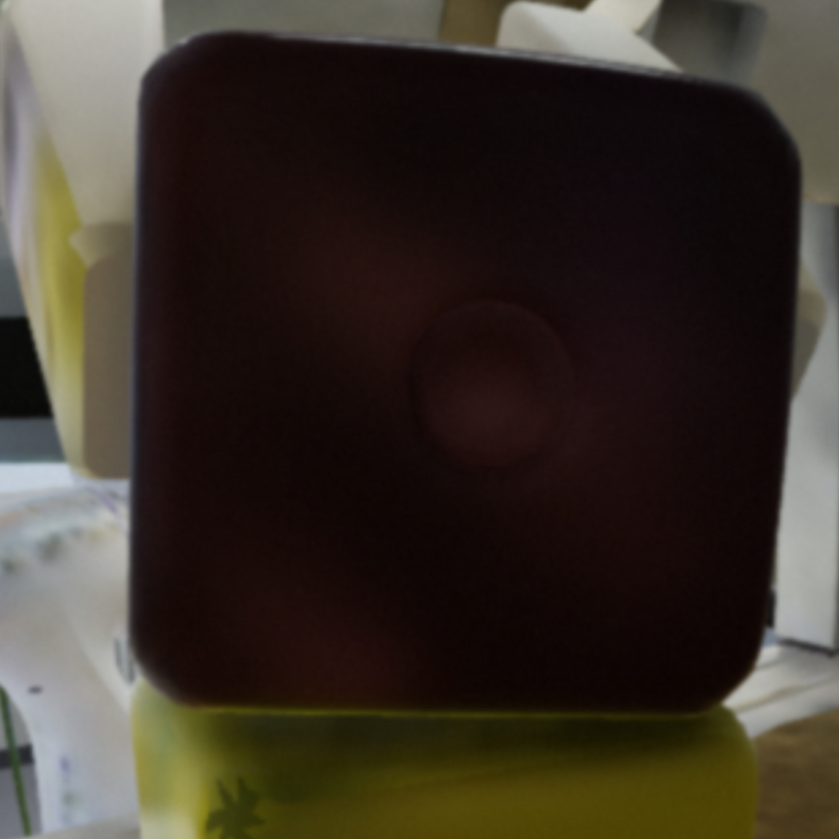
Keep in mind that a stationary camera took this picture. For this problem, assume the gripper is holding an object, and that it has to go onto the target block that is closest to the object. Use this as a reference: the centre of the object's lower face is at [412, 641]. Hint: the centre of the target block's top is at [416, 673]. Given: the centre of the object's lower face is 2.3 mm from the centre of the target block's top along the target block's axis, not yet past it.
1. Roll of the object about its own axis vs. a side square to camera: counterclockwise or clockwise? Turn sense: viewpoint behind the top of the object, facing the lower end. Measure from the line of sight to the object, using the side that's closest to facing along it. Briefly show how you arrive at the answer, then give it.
Across its lower end, its midline runs from [153, 635] to [651, 647]
Square to the camera, that would run from [160, 623] to [663, 659]
So it's rolled about 10° counterclockwise
Final answer: counterclockwise
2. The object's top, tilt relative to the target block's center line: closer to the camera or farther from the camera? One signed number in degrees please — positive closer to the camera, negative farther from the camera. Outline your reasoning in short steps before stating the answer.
Lower end at [412, 641]
30 mm back along its center line: [435, 186]
If it were straight, that would be at [398, 188]
The difference has a component of 2.1 px closer to the camera
At about 2.5 px/mm, that's 2.1 / 2.5 = 0.8 mm
Its top leans asin(0.8 / 30) = 2° that way, so its lower end points farther from the camera
Final answer: +2
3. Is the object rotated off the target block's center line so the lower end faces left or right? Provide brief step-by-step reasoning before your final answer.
Lower end at [412, 641]
30 mm back along its center line: [435, 186]
If it were straight, that would be at [398, 188]
The difference has a component of 37.1 px right
At about 15.57 px/mm, that's 37.1 / 15.57 = 2.4 mm
Its top leans asin(2.4 / 30) = 5° that way, so its lower end points left
Final answer: left
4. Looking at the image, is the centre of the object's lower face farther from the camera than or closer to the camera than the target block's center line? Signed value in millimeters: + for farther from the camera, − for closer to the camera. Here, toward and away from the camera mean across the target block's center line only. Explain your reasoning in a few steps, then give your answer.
Lower end at [412, 641], target block at [416, 673]
Gap along the axis ≈ 2.3 mm
Pushed straight on, it lands at [412, 674]
Its miss has a component of 0.7 px closer to the camera
Scale that way ≈ 3.88 px/mm
Offset = 0.7 / 3.88 = 0.2 mm
Final answer: -0.2
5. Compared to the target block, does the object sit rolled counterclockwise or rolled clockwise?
clockwise
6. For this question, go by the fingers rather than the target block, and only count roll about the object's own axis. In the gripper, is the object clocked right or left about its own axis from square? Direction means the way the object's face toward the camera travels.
left
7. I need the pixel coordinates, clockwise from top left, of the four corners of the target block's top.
[137, 643], [525, 606], [769, 711], [227, 789]
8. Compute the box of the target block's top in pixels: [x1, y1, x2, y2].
[137, 606, 769, 789]
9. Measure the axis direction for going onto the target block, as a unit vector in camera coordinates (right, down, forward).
[0.05, 0.97, 0.24]
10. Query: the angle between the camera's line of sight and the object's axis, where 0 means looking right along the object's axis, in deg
75
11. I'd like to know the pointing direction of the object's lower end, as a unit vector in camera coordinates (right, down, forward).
[-0.03, 0.96, 0.27]
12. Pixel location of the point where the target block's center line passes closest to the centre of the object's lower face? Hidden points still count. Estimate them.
[416, 640]
